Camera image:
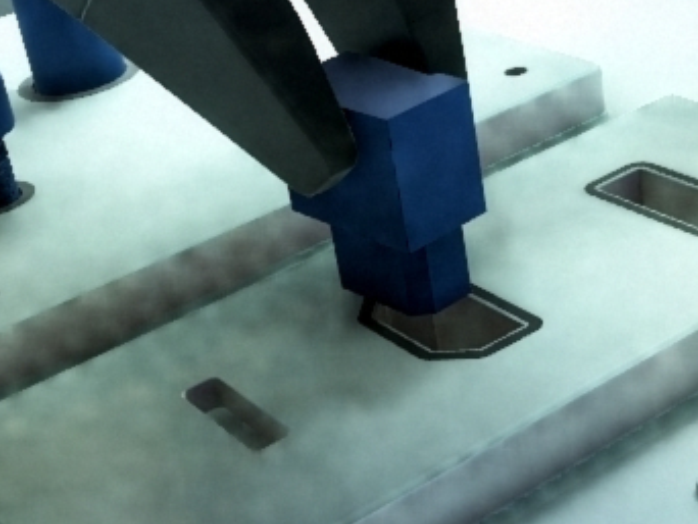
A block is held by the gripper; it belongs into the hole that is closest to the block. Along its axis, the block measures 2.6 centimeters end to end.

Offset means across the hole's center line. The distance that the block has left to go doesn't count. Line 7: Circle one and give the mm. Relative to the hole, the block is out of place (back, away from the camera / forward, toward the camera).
Back, away from the camera, 8 mm
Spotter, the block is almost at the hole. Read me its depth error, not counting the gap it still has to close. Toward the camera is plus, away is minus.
-8 mm
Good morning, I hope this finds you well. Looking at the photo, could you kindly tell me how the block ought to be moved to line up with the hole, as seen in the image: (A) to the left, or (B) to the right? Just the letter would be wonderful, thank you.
B
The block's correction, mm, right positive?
4 mm
